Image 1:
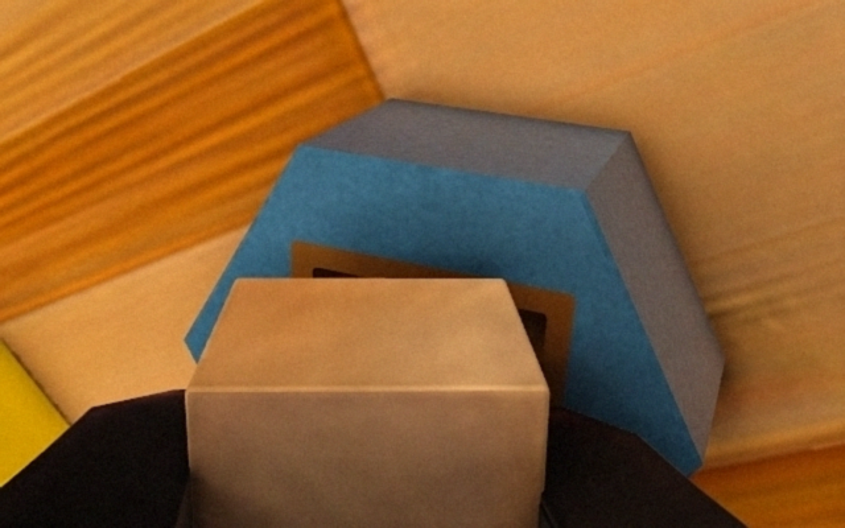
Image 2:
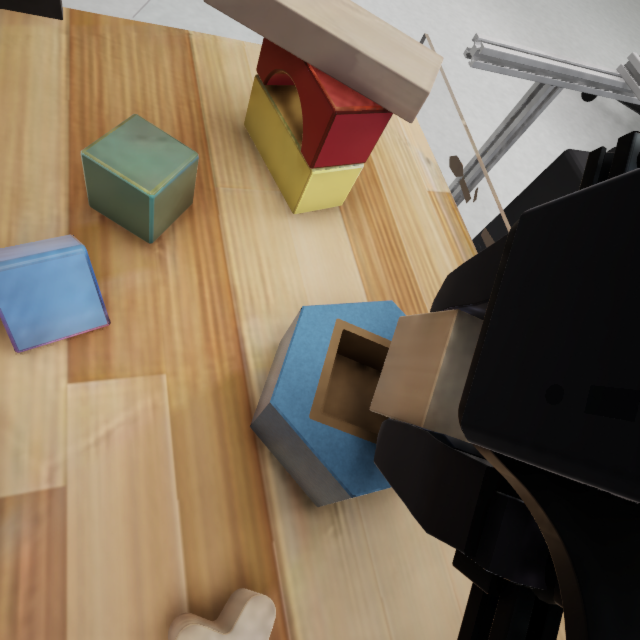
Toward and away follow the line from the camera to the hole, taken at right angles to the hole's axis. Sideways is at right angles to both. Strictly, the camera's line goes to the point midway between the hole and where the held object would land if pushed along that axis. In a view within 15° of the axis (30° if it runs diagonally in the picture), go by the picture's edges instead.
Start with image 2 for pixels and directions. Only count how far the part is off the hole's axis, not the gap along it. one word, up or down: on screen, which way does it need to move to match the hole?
up

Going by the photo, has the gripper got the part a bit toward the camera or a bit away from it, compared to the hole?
A bit away from the camera, 5.4 mm.

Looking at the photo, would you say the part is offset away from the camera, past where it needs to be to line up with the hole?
Yes

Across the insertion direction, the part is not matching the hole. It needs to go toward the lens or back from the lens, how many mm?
Toward the lens, 5.4 mm.

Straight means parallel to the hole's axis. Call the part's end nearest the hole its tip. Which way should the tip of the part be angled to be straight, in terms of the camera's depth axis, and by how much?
Toward the camera, 15°

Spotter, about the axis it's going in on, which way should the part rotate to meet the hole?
Clockwise

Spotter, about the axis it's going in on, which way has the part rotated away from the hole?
Counterclockwise

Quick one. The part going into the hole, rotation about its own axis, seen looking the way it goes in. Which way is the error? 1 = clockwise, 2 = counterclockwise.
2

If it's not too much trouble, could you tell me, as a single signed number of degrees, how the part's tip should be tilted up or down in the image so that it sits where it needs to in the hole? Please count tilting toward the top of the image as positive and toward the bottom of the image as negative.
-19°

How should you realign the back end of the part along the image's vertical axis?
Tilt it up
